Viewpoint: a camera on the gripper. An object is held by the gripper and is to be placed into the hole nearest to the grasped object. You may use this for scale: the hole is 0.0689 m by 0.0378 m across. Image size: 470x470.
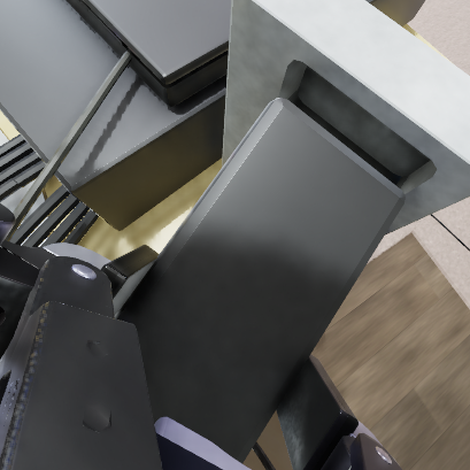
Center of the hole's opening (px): (343,140)
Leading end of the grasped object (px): (331,153)
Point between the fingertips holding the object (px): (221,316)
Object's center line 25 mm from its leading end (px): (299,201)
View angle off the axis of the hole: 48 degrees
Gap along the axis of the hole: 7 mm
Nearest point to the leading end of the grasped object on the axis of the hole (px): (334,150)
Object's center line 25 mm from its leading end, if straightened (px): (297,193)
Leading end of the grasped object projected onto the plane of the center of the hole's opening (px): (339,144)

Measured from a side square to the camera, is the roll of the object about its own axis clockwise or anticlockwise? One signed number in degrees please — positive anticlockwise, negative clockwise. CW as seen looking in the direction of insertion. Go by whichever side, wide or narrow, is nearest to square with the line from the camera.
-12

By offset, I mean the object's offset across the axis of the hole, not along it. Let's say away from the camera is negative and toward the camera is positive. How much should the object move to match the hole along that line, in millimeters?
+3 mm

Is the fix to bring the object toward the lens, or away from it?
Toward the lens, 3 mm.

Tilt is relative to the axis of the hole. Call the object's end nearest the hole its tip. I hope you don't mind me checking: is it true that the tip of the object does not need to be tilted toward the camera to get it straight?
Yes

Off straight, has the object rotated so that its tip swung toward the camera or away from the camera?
Toward the camera

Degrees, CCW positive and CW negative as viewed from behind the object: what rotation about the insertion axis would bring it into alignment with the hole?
11°
